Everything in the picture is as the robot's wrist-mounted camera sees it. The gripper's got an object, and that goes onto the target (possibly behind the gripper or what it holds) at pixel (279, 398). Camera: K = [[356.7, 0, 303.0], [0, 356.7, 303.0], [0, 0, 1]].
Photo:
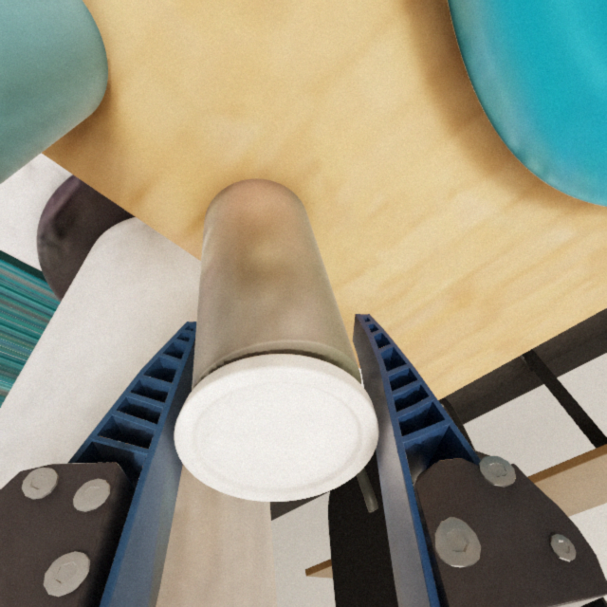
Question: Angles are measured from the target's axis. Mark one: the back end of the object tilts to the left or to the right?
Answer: left

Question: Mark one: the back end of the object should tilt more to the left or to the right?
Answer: right

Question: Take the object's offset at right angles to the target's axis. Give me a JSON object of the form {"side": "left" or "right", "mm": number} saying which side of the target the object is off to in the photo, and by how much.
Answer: {"side": "left", "mm": 1}

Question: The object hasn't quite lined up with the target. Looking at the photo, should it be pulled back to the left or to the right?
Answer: It should be pulled back to the right.

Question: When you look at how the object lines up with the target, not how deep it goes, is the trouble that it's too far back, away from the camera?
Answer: Yes

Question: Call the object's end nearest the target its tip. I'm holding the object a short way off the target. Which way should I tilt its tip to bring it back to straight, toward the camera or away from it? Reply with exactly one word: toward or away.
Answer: toward

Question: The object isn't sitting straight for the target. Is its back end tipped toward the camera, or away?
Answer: Toward
